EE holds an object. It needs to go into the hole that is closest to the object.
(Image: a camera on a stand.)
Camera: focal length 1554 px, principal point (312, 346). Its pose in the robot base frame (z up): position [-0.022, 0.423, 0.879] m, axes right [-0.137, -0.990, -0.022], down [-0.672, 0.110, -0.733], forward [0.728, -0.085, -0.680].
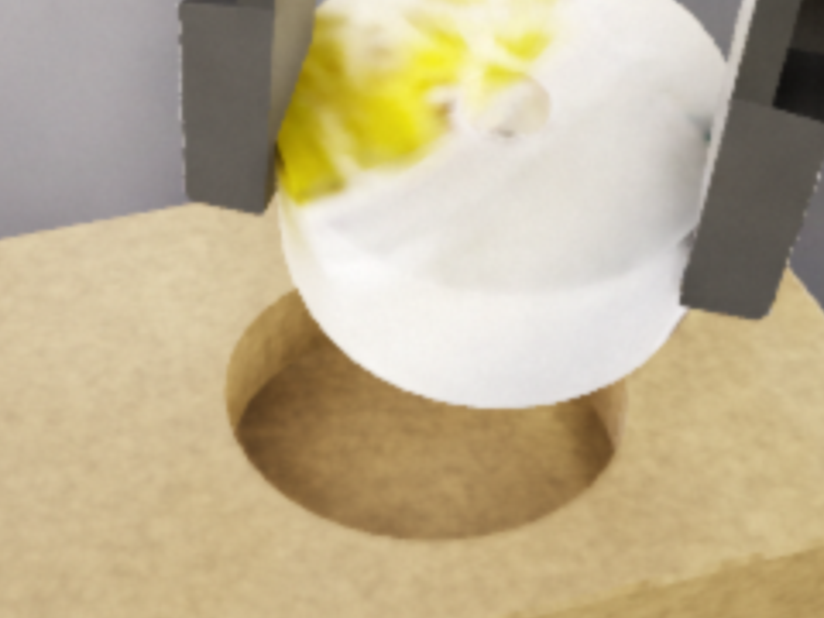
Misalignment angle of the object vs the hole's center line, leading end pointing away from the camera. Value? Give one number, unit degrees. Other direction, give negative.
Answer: 14.9
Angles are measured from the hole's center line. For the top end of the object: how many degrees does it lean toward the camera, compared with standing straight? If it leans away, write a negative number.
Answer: +14.9°
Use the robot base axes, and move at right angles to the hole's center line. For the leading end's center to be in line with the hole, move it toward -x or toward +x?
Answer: -x
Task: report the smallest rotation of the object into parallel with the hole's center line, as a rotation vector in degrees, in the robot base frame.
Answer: [3, 15, 0]
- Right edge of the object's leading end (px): (708, 238)
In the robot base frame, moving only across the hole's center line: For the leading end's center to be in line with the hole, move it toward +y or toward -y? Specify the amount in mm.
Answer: +y, 6.3 mm
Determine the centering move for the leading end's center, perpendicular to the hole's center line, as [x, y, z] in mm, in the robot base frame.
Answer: [-0.8, 6.3, 0.0]
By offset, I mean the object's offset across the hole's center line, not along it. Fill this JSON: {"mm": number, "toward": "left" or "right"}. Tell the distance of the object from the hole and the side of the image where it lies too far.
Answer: {"mm": 6.0, "toward": "right"}
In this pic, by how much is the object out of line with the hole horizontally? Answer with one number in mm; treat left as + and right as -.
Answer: -6.0 mm
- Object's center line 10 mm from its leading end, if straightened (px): (498, 142)
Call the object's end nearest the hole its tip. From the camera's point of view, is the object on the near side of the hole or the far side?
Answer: The far side.
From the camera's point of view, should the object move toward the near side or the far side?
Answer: Toward the near side.
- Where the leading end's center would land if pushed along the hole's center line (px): (481, 373)
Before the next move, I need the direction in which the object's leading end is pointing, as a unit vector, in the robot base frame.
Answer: [0.25, -0.06, -0.97]
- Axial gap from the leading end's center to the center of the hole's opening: 19.5 mm
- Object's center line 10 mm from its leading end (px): (498, 162)
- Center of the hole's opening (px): (424, 385)
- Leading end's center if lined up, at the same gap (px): (429, 240)
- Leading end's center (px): (492, 227)
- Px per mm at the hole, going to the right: 9.6
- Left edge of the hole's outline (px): (224, 374)
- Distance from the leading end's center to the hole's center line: 6.4 mm
